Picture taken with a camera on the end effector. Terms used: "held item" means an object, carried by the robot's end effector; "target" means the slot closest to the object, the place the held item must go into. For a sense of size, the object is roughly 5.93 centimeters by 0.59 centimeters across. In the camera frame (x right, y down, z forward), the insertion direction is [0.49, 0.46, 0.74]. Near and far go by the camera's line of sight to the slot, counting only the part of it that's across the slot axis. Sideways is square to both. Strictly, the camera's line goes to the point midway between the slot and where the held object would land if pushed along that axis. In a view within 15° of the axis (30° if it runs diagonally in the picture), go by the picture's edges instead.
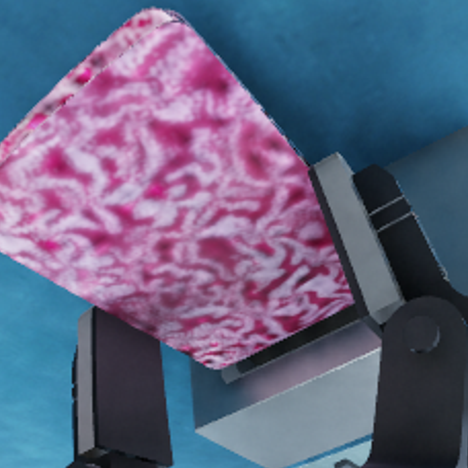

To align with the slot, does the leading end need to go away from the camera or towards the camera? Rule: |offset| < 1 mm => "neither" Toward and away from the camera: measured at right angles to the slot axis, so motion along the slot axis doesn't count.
neither
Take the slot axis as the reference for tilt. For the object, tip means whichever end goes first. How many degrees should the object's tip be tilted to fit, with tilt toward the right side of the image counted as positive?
-4.4°
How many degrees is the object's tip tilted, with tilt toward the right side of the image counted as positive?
4.4°
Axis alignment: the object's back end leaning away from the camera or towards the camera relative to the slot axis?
towards
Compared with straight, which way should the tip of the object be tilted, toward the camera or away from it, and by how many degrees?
Toward the camera, 4.2°
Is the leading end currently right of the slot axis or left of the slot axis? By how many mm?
left, 5.4 mm
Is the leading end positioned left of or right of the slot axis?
left
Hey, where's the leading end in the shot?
(299, 321)
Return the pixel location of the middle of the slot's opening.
(325, 321)
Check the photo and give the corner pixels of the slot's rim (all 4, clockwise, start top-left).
(234, 352), (418, 262), (428, 285), (237, 376)
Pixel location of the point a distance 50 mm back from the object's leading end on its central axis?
(179, 227)
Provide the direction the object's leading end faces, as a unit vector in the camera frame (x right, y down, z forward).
[0.51, 0.37, 0.78]
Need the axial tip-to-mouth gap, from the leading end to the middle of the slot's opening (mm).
7.9 mm
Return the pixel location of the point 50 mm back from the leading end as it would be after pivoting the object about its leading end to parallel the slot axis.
(185, 207)
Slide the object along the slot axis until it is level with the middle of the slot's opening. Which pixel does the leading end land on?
(312, 334)
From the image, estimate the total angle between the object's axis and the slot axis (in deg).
6.1°
